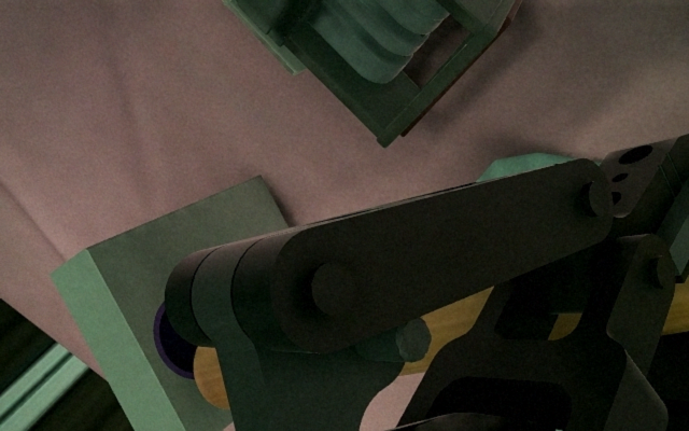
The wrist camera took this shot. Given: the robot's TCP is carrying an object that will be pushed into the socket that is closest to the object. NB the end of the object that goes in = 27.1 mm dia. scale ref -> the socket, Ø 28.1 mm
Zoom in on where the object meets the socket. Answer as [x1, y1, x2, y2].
[130, 231, 330, 431]
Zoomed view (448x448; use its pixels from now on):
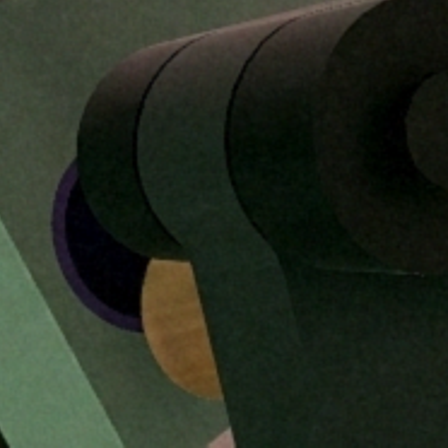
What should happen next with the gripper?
Swing the object's tail end 4 degrees up in the image and 4 degrees towards the camera, pivoting on its leading end. Shift the object 14.9 mm up in the image and 3.7 mm away from the camera. Then guide it straight in.
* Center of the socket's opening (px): [144, 230]
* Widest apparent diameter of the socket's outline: 175 px
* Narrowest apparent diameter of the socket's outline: 150 px
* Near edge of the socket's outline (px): [70, 256]
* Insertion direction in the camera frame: [-0.68, 0.34, 0.65]
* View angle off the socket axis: 34 degrees
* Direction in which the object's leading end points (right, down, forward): [-0.75, 0.29, 0.60]
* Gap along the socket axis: 14.7 mm
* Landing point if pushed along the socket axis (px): [155, 326]
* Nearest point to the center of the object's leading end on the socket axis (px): [195, 209]
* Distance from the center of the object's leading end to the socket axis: 15.4 mm
